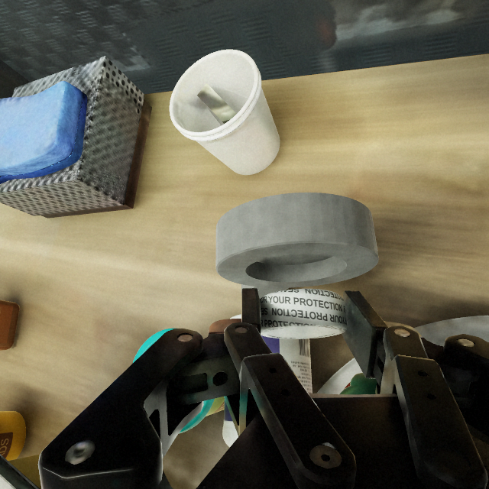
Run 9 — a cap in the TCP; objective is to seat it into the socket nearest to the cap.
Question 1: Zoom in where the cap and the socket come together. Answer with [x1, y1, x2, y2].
[210, 190, 380, 360]
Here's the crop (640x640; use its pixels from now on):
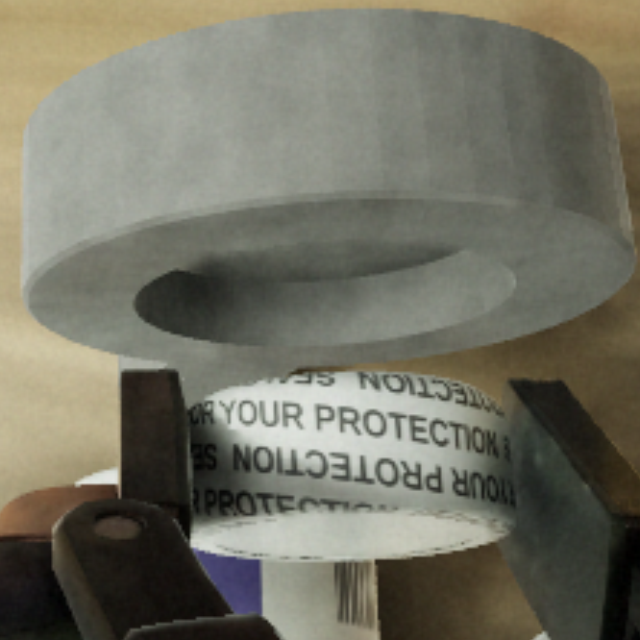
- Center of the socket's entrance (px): [321, 300]
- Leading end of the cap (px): [337, 411]
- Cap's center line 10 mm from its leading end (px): [342, 493]
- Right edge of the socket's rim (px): [514, 288]
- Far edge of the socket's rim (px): [325, 345]
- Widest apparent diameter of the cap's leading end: 323 px
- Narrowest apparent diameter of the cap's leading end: 79 px
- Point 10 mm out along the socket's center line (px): [327, 381]
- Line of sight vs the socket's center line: 74 deg
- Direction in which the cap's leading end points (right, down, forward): [-0.01, -0.92, 0.39]
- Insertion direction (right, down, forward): [-0.02, -0.94, 0.34]
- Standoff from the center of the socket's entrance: 12 mm
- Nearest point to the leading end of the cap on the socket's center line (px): [328, 401]
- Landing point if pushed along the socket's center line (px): [329, 313]

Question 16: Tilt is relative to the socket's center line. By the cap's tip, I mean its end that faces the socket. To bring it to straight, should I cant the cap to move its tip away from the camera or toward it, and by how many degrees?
Tip toward the camera, 3°

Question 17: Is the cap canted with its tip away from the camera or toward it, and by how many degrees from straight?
Tip away from the camera, 3°

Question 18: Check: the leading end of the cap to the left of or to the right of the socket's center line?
Right

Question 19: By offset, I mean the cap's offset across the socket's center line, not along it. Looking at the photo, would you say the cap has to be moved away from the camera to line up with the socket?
No

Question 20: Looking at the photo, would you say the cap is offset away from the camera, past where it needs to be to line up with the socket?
Yes
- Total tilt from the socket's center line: 3 deg
